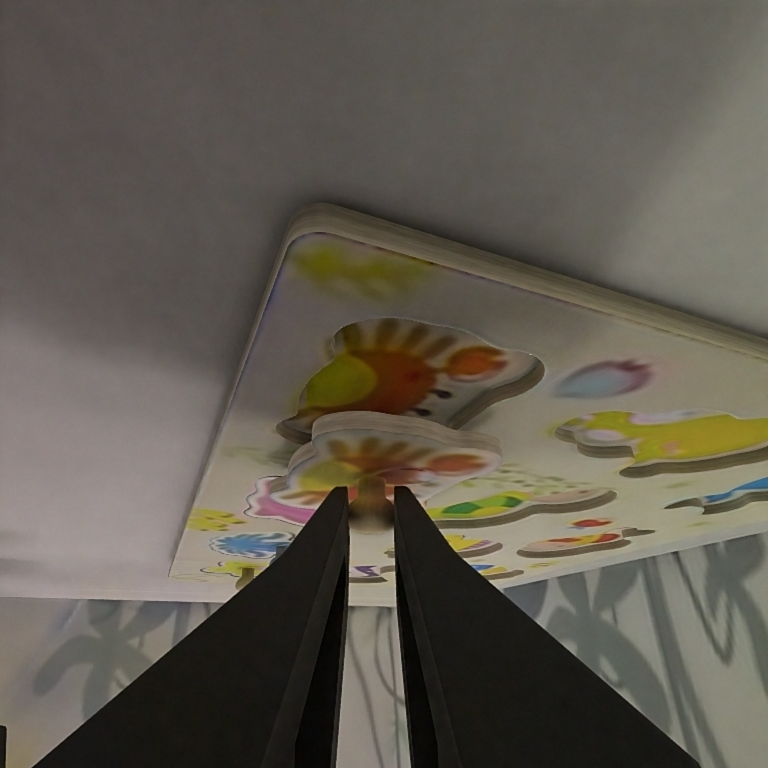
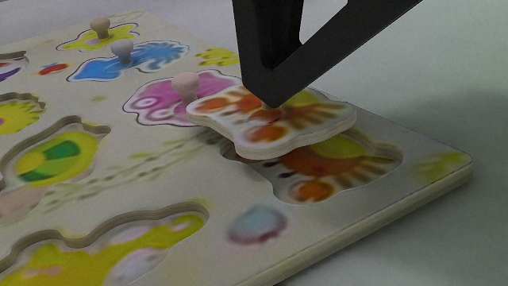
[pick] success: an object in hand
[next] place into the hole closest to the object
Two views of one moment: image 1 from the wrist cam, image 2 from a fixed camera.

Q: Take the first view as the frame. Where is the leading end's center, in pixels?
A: (377, 467)
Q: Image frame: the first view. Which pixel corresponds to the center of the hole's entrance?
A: (399, 406)
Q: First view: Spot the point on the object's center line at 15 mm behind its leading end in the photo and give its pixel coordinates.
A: (376, 530)
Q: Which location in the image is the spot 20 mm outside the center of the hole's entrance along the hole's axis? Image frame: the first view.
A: (402, 495)
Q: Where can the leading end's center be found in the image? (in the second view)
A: (267, 117)
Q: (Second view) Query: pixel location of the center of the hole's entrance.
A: (305, 152)
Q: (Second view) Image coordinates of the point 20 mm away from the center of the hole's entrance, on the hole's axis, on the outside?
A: (298, 96)
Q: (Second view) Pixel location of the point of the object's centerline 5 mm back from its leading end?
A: (265, 104)
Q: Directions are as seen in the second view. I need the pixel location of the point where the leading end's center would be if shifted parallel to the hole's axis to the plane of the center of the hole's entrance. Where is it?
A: (270, 137)
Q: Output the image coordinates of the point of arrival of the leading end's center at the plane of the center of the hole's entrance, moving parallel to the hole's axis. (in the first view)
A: (376, 438)
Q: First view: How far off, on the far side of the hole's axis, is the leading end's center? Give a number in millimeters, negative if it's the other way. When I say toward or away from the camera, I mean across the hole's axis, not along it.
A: 17.8
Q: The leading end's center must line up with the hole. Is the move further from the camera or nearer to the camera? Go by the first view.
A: nearer
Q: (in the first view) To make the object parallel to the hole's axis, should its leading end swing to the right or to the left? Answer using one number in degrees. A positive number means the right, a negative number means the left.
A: -1
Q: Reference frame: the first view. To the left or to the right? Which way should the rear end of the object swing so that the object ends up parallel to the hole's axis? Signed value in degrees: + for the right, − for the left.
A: 1
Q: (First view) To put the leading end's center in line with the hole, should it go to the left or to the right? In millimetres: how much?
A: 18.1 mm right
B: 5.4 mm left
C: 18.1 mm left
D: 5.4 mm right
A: D
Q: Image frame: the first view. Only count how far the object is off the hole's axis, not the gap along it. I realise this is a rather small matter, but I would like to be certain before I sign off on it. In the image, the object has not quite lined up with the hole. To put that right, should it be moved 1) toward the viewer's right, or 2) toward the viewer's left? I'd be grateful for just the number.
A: 1
